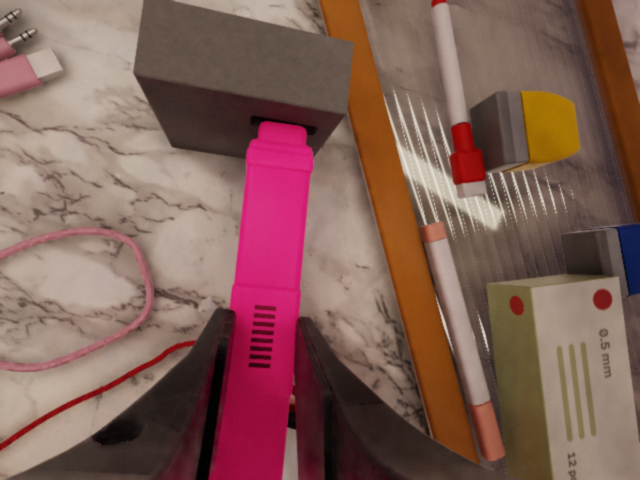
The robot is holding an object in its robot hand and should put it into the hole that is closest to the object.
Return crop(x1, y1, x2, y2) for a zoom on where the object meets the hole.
crop(100, 30, 420, 350)
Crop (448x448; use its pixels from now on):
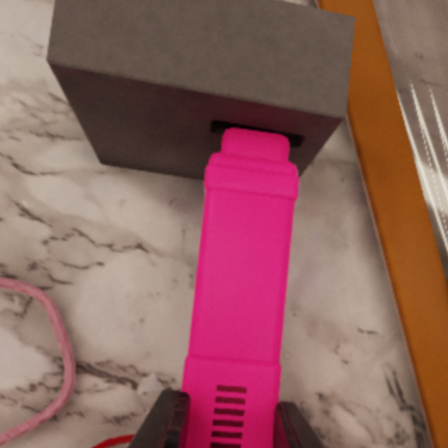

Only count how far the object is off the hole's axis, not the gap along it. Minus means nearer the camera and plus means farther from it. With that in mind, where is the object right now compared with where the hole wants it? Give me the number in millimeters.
-2 mm

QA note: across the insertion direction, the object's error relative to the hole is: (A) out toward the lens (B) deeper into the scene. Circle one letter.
A

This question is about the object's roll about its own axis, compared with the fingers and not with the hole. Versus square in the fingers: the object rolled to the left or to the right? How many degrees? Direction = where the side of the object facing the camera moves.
left, 1.4°

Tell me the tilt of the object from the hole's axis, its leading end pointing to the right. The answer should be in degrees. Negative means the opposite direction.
-0.5

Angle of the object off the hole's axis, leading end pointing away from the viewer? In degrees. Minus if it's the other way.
1.0
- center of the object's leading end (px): (257, 132)
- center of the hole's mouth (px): (257, 134)
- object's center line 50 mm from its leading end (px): (239, 303)
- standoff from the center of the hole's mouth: 0 mm
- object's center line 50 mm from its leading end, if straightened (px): (238, 303)
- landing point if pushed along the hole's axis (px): (257, 132)
